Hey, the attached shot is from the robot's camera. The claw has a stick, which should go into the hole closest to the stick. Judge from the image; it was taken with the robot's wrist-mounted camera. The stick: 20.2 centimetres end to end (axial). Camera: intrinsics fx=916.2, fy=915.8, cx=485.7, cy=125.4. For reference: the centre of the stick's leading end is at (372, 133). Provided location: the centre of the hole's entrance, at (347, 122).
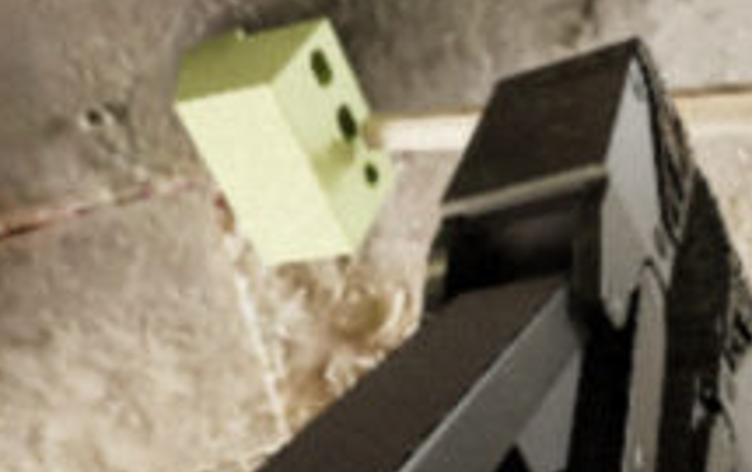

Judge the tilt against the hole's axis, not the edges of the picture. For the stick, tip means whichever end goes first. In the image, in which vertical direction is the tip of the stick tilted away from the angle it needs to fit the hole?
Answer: Up
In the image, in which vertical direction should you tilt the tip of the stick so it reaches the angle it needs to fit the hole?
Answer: Down
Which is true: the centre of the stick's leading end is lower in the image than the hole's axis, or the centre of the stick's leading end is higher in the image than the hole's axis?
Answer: lower
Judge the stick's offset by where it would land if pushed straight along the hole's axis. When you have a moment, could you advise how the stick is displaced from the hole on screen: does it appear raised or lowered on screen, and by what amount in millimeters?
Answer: Lowered, 4.4 mm
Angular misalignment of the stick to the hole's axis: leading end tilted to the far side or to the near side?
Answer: far side
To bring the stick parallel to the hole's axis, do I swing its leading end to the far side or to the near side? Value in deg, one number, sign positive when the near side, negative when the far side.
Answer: 24
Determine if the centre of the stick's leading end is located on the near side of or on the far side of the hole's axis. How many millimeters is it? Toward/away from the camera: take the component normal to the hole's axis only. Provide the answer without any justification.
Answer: 2.1 mm to the far side
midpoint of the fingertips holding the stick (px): (659, 111)
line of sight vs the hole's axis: 61°
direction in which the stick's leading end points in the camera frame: [-0.72, 0.05, 0.70]
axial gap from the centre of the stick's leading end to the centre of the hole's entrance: 6.5 mm
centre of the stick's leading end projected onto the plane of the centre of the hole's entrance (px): (353, 136)
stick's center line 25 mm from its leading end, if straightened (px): (447, 119)
